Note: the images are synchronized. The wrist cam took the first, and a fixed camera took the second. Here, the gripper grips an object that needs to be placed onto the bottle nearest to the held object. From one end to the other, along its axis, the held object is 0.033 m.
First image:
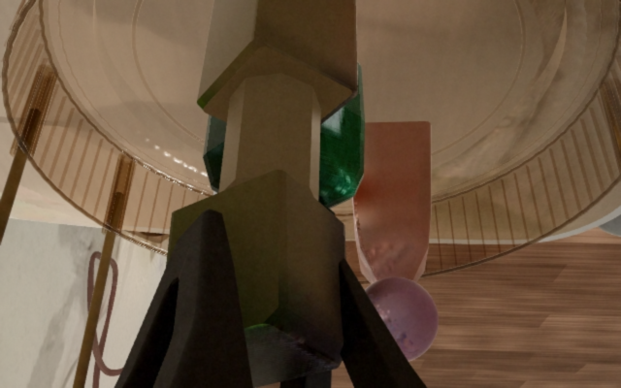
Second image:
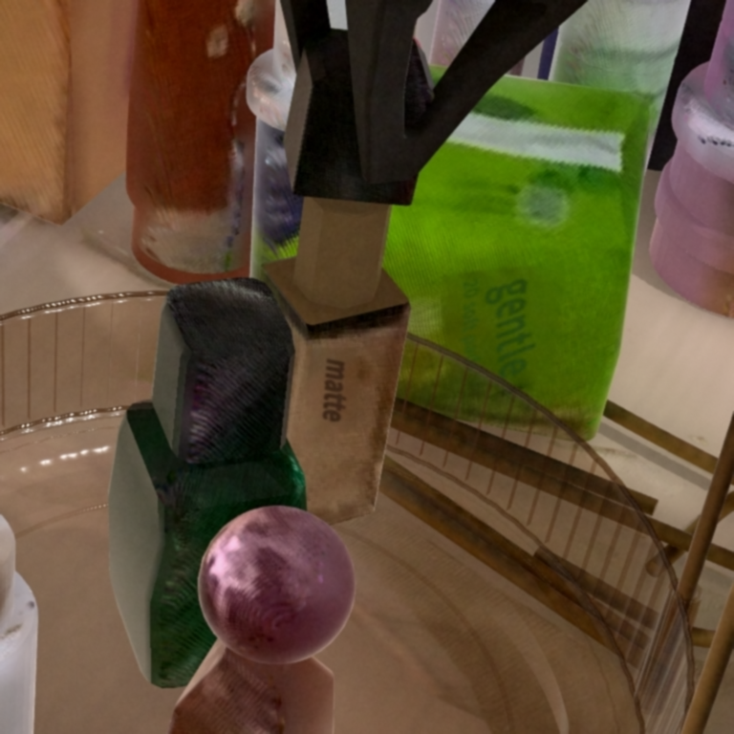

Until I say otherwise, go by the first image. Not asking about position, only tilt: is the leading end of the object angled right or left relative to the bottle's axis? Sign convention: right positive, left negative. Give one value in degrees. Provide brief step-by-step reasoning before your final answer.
Leading end at [259, 220]
30 mm back along its center line: [254, 344]
If it were straight, that would be at [249, 347]
The difference has a component of 4.5 px right
At about 4.89 px/mm, that's 4.5 / 4.89 = 0.9 mm
Its rear end leans asin(0.9 / 30) = 2° that way, so its leading end points left
Answer: -2

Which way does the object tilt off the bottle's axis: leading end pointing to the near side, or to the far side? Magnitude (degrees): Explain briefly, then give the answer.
If it were straight, the object would be seen about 61° from end-on
It's seen about 57° from end-on
Its rear end leans 61 - 57 = 4° to the near side, so its leading end points to the far side
Answer: far side, 4°

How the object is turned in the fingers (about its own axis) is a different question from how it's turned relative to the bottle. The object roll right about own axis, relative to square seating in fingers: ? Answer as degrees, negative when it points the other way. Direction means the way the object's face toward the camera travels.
23
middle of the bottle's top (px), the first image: [268, 201]
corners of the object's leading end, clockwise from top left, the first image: [167, 213], [280, 167], [347, 227], [242, 263]
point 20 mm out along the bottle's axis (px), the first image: [262, 280]
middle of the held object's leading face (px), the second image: [346, 171]
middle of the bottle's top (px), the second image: [350, 191]
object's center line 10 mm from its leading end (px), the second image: [354, 138]
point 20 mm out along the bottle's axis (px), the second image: [359, 126]
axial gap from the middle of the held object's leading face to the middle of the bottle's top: 5.3 mm
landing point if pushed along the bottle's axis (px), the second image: [344, 188]
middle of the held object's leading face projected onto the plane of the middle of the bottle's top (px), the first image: [261, 201]

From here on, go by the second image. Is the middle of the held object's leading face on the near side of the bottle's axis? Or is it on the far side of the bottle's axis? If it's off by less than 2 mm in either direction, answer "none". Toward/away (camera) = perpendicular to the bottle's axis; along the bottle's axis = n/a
none
